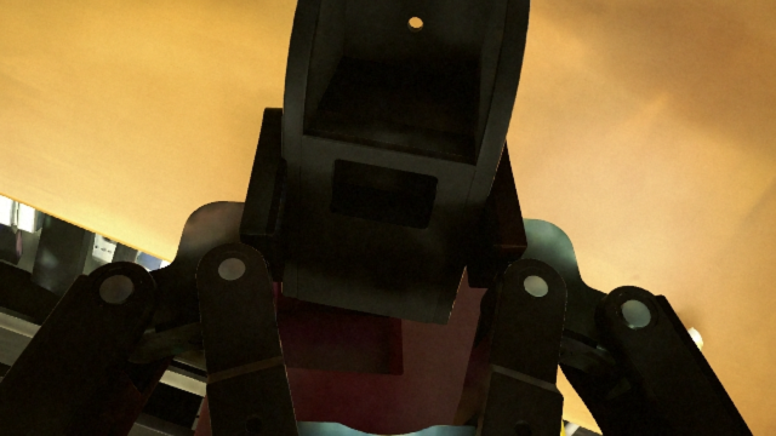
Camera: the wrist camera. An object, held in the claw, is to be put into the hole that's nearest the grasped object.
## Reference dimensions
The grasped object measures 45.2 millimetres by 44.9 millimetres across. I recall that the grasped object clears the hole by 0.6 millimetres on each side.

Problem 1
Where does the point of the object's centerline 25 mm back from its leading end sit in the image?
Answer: [386, 188]
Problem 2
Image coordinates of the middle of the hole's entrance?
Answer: [335, 312]
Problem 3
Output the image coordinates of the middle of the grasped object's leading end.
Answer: [375, 255]
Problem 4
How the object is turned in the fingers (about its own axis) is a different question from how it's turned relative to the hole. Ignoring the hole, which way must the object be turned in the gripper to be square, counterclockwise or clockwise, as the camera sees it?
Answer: It must be turned counterclockwise in the gripper.
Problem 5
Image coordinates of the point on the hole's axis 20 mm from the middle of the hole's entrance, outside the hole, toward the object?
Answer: [339, 272]
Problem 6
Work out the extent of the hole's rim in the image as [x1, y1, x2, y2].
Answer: [254, 258, 403, 375]
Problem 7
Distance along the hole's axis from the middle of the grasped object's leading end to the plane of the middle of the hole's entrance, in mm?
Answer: 33.7 mm
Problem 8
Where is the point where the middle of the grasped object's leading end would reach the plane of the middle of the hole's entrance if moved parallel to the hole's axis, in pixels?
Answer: [363, 325]
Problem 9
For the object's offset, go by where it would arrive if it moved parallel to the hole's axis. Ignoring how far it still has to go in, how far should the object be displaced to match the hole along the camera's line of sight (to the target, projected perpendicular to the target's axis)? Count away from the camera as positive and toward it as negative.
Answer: +4.2 mm
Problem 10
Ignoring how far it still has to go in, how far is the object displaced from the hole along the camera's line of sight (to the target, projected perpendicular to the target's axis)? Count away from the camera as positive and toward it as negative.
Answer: -4.2 mm
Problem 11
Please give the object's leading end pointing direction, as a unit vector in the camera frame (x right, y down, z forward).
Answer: [-0.13, 0.76, 0.64]
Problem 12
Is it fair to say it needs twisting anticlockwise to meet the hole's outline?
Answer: Yes
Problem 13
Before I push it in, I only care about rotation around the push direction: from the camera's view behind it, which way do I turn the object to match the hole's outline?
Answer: Counterclockwise
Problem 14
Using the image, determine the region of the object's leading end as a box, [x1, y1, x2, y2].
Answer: [280, 196, 452, 328]
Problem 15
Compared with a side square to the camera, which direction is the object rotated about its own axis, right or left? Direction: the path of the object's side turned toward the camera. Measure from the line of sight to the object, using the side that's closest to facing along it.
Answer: Left
